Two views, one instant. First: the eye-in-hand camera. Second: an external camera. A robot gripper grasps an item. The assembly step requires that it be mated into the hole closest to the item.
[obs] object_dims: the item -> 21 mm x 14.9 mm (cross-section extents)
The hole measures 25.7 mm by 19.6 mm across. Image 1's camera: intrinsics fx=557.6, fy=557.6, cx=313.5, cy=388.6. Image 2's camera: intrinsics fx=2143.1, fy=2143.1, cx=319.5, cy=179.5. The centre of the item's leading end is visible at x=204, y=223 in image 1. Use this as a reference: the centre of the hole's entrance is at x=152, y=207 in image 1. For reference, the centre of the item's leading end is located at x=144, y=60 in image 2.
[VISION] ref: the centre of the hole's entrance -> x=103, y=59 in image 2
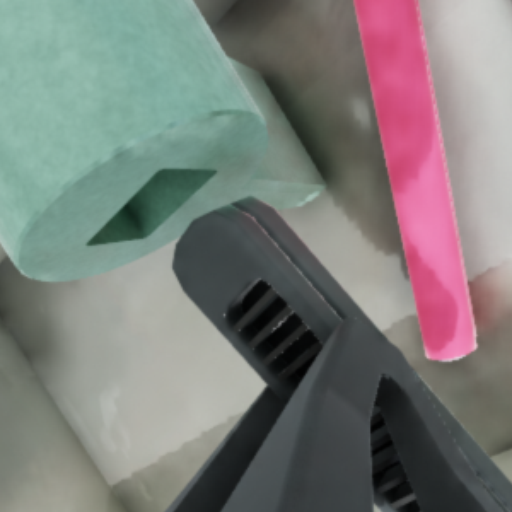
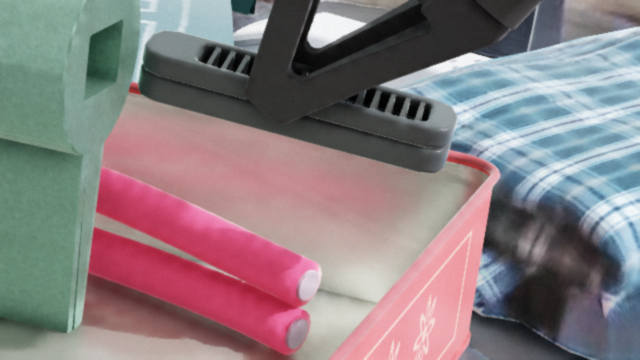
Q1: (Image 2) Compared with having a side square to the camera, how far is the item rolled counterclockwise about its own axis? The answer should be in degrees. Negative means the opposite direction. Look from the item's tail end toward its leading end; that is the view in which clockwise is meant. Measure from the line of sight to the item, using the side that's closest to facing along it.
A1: +25
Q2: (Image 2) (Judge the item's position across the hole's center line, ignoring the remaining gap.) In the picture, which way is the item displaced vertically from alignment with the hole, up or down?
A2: Up
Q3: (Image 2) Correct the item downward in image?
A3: Yes
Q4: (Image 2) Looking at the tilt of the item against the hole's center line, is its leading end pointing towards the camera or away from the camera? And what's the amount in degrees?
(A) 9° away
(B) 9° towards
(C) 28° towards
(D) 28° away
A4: B
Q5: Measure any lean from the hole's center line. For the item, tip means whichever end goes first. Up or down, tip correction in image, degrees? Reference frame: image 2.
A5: Down 3°
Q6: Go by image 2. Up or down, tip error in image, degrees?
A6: Up 3°
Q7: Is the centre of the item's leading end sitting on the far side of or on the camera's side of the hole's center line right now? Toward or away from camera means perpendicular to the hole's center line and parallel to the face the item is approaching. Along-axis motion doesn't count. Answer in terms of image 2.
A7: Far side
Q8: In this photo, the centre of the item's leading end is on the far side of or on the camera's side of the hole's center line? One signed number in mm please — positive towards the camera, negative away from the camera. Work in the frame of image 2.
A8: -8.3
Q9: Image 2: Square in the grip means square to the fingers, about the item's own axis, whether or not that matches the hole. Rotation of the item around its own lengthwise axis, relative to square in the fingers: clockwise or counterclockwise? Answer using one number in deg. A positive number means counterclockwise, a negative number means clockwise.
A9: +4
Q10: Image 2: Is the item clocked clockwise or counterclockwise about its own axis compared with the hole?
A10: Counterclockwise
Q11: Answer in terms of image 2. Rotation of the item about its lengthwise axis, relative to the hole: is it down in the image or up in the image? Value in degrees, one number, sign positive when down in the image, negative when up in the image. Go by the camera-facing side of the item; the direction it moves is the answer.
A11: +8
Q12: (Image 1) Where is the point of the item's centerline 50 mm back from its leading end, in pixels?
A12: x=367, y=407
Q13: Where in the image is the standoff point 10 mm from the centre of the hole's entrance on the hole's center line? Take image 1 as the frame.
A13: x=178, y=249
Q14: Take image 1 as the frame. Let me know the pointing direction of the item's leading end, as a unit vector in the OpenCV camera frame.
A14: [-0.66, -0.75, -0.09]
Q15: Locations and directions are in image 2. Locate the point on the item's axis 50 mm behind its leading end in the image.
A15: x=307, y=103
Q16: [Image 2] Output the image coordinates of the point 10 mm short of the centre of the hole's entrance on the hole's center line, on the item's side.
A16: x=135, y=66
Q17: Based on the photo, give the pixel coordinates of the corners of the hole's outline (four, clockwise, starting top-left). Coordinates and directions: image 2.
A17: x=90, y=35, x=123, y=18, x=117, y=81, x=83, y=101
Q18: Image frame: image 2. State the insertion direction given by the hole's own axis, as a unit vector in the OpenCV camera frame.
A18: [-0.95, -0.21, 0.24]
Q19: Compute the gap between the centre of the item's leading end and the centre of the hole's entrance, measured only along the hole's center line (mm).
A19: 9.4 mm
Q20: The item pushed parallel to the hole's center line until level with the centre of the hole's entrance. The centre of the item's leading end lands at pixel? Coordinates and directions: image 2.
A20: x=114, y=53
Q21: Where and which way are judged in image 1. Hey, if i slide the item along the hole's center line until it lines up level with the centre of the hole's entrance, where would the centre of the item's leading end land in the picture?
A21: x=179, y=182
